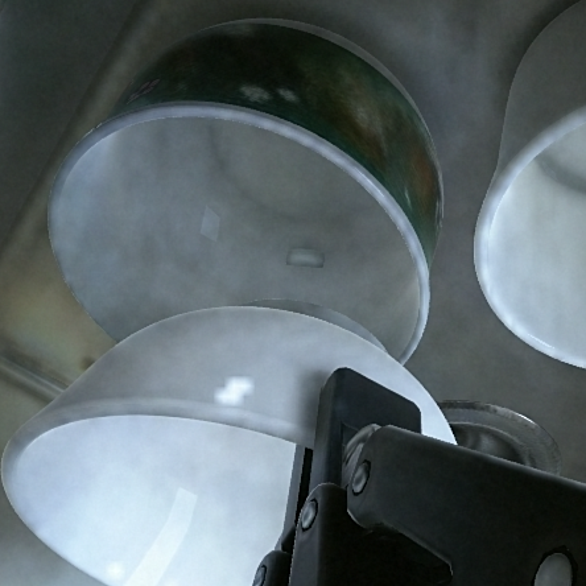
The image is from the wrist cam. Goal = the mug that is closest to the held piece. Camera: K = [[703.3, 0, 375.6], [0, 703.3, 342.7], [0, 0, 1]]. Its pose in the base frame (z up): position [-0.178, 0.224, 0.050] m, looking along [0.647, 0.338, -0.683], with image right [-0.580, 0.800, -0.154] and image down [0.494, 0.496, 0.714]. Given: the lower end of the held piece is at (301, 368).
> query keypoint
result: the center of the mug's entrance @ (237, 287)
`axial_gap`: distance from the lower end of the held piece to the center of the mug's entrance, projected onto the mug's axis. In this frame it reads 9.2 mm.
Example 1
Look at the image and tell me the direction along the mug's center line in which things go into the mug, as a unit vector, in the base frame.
[0.00, 0.00, -1.00]
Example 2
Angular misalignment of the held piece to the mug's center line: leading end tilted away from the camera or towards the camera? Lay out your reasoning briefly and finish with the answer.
Leading end at (301, 368)
50 mm back along its center line: (257, 504)
If it were straight, that would be at (260, 502)
The difference has a component of 2.9 px away from the camera
At about 1.82 px/mm, that's 2.9 / 1.82 = 1.6 mm
Its back end leans asin(1.6 / 50) = 2° that way, so its leading end points towards the camera
Answer: Towards
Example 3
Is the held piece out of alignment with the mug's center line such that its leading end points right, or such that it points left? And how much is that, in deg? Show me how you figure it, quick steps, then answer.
Leading end at (301, 368)
50 mm back along its center line: (257, 504)
If it were straight, that would be at (260, 502)
The difference has a component of 1.4 px left
At about 3.65 px/mm, that's 1.4 / 3.65 = 0.4 mm
Its back end leans asin(0.4 / 50) = 0° that way
Answer: 0°
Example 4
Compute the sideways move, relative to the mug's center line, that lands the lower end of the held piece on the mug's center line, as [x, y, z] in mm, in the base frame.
[-7.2, -30.7, 0.0]
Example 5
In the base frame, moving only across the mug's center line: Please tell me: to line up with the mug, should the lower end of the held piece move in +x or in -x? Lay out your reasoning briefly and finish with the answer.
Move right ≈ -27.5 mm, along [-0.28, 0.96, 0.00]
Move away from the camera ≈ -15.4 mm, along [0.96, 0.28, 0.00]
x: -27.5 × -0.28 + -15.4 × 0.96 = -7.1 mm
Answer: -x
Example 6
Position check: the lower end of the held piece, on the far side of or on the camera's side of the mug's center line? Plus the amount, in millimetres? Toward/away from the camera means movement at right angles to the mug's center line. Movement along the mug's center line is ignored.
Far side, 15.4 mm
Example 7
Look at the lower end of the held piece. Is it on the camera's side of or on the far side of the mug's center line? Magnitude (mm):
Far side, 15.4 mm
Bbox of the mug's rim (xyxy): [55, 118, 419, 404]
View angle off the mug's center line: 46°
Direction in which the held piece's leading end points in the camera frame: [0.17, -0.73, 0.66]
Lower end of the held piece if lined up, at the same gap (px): (228, 307)
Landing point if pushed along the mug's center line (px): (308, 347)
